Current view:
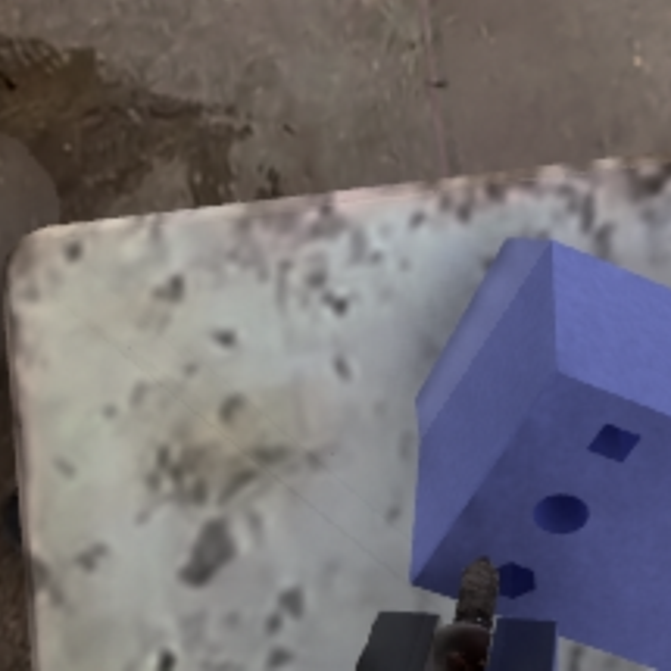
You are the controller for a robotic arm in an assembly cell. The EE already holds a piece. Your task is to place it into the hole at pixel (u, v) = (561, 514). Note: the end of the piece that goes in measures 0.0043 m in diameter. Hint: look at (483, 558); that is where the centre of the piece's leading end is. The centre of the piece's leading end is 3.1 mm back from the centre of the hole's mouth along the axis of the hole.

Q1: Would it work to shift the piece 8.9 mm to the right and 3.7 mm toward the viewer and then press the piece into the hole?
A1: No. Tilt the piece's back end 6° to the right and 7° away from the viewer, pivoting on its leading end. Then make that move, and push it straight in.
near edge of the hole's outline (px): (561, 493)
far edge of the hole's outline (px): (560, 534)
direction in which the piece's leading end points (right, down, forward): [0.12, -0.38, 0.92]
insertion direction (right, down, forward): [0.01, -0.49, 0.87]
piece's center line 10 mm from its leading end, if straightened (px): (481, 633)
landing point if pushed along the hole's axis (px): (483, 537)
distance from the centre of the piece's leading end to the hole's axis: 9.7 mm
